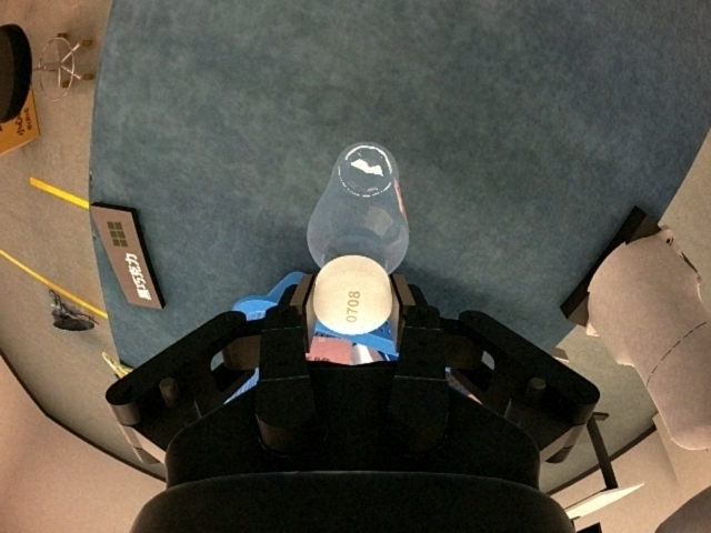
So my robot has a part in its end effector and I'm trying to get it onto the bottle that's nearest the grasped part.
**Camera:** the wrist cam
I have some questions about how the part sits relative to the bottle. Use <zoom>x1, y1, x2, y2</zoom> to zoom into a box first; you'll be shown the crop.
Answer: <zoom>270, 220, 400, 350</zoom>
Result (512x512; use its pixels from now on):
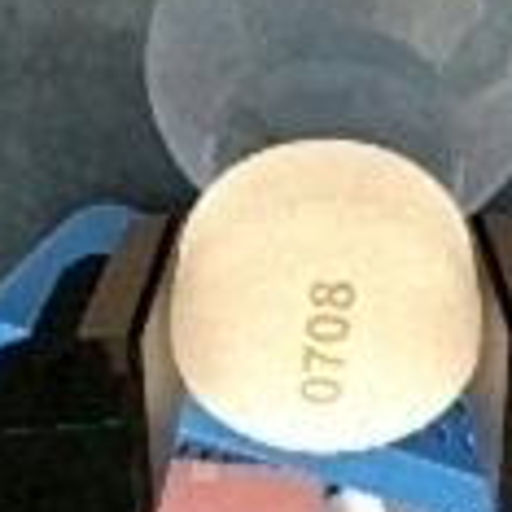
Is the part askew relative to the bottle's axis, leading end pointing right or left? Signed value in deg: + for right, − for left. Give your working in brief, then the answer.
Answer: Leading end at [325, 260]
10 mm back along its center line: [326, 309]
If it were straight, that would be at [319, 312]
The difference has a component of 6.3 px right
At about 8.53 px/mm, that's 6.3 / 8.53 = 0.7 mm
Its back end leans asin(0.7 / 10) = 4° that way, so its leading end points left
Answer: -4
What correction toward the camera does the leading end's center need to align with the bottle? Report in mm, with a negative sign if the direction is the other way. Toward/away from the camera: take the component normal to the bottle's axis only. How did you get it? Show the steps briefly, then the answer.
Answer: Leading end at [325, 260], bottle at [328, 210]
Gap along the axis ≈ 4.2 mm
Pushed straight on, it lands at [328, 240]
Its miss has a component of 29.5 px away from the camera
Scale that way ≈ 6.44 px/mm
Offset = 29.5 / 6.44 = 4.6 mm
Answer: +4.6
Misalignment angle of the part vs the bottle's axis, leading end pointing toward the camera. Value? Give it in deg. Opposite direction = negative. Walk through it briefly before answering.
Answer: If it were straight, the part would be seen about 38° from end-on
It's seen about 35° from end-on
Its back end leans 38 - 35 = 3° toward the camera, so its leading end points away from the camera
Answer: -3
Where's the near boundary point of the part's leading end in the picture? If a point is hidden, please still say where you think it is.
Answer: [340, 135]
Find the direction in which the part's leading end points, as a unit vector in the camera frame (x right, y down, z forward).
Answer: [-0.01, -0.53, 0.85]
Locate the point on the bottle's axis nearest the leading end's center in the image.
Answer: [325, 230]
